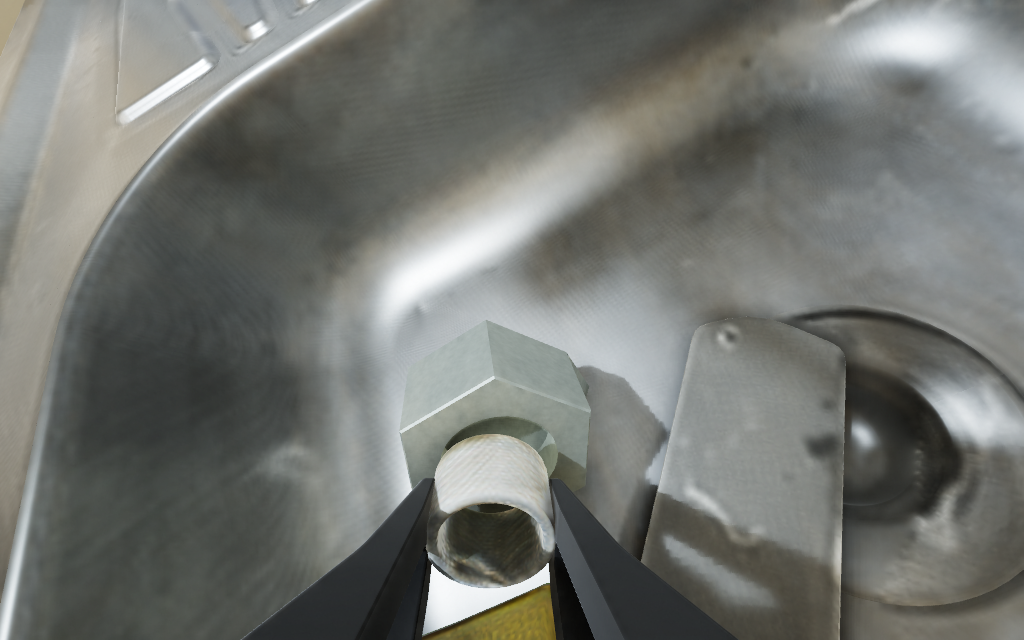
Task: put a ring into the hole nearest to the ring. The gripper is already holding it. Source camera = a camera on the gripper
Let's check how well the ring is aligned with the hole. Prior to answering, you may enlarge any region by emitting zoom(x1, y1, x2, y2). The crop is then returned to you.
zoom(350, 340, 610, 600)
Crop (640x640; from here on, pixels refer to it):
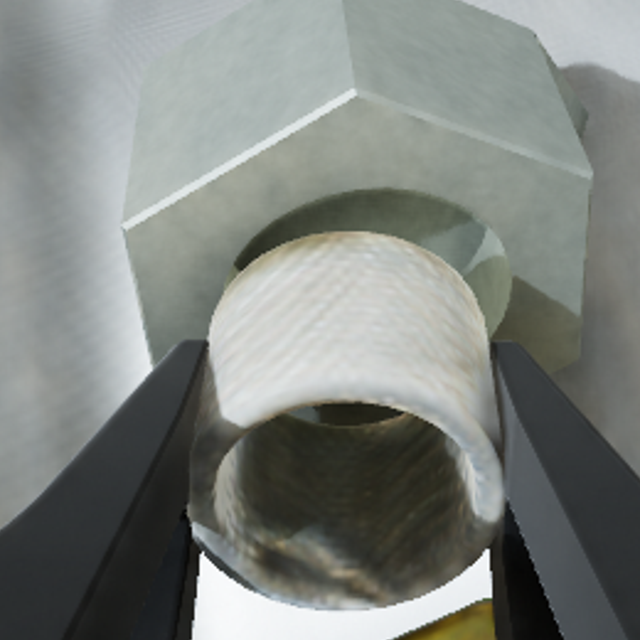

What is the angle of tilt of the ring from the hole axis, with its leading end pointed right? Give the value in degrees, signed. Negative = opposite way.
5

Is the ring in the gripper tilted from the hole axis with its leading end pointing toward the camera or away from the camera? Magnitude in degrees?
away, 6°

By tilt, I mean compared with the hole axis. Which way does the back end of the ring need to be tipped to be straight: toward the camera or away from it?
The back end needs to be tipped away from the camera.

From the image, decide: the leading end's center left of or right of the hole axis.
left

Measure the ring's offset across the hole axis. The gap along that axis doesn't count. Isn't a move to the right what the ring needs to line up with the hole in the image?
Yes

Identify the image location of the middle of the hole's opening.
[368, 300]

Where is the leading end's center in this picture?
[348, 340]

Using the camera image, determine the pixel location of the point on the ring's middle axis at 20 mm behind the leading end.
[345, 503]

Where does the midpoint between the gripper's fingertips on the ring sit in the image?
[349, 387]

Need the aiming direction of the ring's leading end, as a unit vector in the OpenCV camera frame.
[-0.03, -0.39, 0.92]

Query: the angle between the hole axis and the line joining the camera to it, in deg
47°

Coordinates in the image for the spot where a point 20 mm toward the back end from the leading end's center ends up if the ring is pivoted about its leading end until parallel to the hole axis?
[366, 516]

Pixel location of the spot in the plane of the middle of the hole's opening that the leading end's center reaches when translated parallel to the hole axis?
[344, 304]

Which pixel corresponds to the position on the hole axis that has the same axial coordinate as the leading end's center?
[373, 336]

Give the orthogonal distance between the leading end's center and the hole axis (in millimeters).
2.7 mm

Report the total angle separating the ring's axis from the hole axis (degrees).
8°
